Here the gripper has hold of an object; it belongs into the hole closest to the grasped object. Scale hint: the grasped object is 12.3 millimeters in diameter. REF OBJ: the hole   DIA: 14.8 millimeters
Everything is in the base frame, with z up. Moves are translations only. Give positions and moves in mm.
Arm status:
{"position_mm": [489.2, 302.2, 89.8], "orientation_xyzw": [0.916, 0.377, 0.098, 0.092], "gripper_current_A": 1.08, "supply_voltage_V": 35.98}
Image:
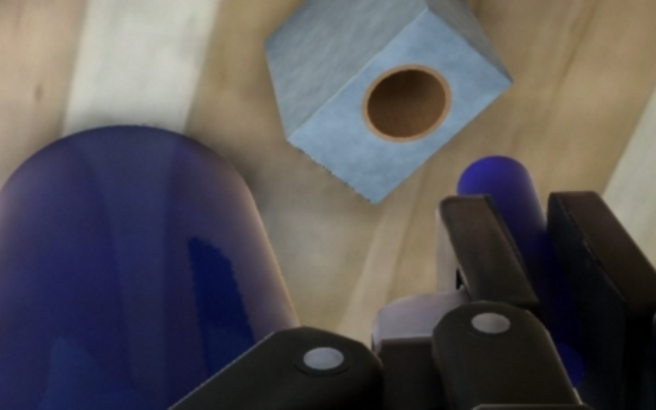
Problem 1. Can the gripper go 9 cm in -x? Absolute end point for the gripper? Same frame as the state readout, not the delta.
[399.2, 302.2, 89.8]
